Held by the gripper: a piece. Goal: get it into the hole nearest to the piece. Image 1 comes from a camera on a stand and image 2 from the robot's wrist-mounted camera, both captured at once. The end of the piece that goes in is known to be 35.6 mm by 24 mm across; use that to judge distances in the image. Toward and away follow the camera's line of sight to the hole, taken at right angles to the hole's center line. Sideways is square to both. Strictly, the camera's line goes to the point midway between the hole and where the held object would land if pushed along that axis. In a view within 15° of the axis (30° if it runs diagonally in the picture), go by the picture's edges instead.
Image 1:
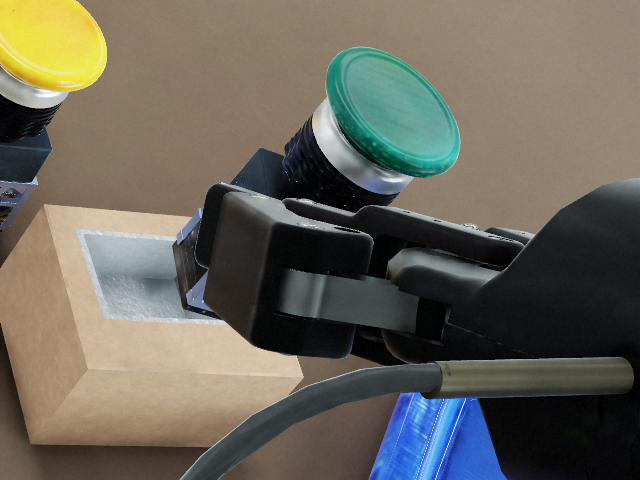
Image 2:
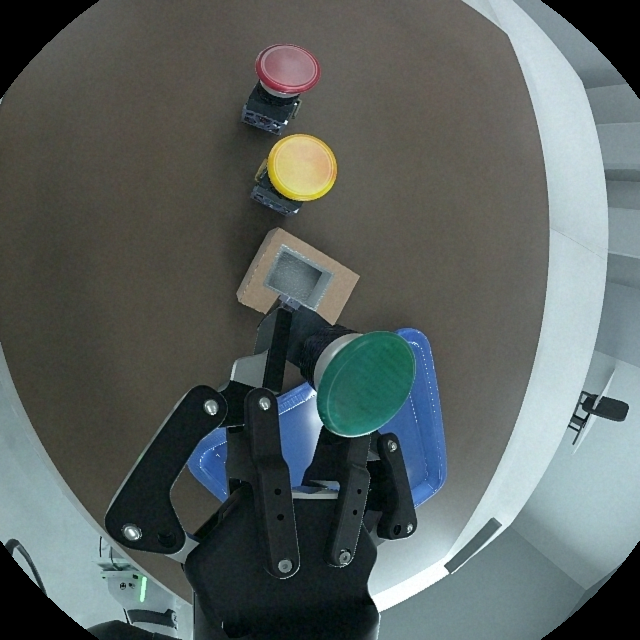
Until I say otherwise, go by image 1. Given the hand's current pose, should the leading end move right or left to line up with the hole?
left
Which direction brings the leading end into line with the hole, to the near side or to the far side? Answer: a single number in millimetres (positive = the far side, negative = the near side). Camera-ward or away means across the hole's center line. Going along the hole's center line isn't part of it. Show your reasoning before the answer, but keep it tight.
Image 1: leading end at (231, 294), hole at (155, 277)
Image 2: leading end at (291, 327), hole at (299, 279)
Let g be the gap along the axis, d the offset away from image 1's camera, and s the offset to the right in image 1
s ≈ 18.9 mm
In image 1 it looks 8.6 mm out along the axis: 0.72 g + 0.69 d - 0.02 s = 8.6
In image 2 it looks 27.2 mm across the axis (down is positive): -0.61 d + 0.79 s = 27.2
Solving: g = 31.7 mm, d = -20.1 mm
Answer: 20.1
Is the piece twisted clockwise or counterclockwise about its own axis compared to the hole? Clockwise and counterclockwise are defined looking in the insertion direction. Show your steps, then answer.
Across its leading end, its midline runs from (174, 276) to (286, 311)
Matched to the hole, that would run from (177, 287) to (283, 300)
So it's rolled about 11° clockwise
Answer: clockwise
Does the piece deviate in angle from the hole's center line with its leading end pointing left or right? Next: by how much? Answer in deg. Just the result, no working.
2 degrees left
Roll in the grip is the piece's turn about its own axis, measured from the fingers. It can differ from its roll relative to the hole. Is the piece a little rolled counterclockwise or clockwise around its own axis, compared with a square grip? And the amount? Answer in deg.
12 degrees clockwise
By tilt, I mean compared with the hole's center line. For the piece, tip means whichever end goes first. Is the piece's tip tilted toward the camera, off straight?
Yes.
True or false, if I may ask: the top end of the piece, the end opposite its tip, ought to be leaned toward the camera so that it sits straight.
True
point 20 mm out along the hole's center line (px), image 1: (187, 236)
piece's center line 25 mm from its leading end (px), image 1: (281, 237)
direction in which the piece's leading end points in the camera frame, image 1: [-0.55, 0.60, 0.58]
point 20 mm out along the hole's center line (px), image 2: (308, 282)
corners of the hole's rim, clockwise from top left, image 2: (284, 247), (331, 274), (313, 309), (264, 284)
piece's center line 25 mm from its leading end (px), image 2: (308, 341)
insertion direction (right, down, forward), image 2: [-0.34, -0.24, 0.91]
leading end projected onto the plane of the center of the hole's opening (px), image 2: (279, 314)
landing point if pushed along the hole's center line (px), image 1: (178, 359)
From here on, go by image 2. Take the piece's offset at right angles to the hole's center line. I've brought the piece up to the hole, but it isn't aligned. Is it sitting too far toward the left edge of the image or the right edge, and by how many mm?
The left edge, 14.3 mm
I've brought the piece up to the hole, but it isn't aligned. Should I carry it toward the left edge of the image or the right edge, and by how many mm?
The right edge, 14.3 mm
